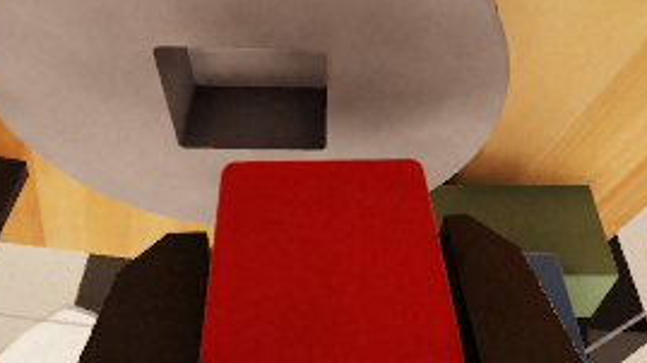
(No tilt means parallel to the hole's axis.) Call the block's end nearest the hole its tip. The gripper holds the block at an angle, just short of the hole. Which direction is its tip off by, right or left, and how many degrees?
Left, 3 degrees
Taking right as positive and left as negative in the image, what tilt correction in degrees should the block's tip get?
3°
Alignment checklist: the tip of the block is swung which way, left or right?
left
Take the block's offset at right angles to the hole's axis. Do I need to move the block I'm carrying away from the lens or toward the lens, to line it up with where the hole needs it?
I need to move it away from the lens.
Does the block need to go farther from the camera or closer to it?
Farther from the camera, by 2.5 mm.
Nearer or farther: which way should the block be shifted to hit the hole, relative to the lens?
Farther
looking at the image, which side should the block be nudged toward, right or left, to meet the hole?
left
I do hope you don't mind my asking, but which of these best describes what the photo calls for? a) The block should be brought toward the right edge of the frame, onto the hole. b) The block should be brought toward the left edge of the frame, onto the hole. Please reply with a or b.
b
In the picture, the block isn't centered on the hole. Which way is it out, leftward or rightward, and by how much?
Rightward, 14.9 mm
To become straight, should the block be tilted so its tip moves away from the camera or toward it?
It should be tilted so its tip moves toward the camera.
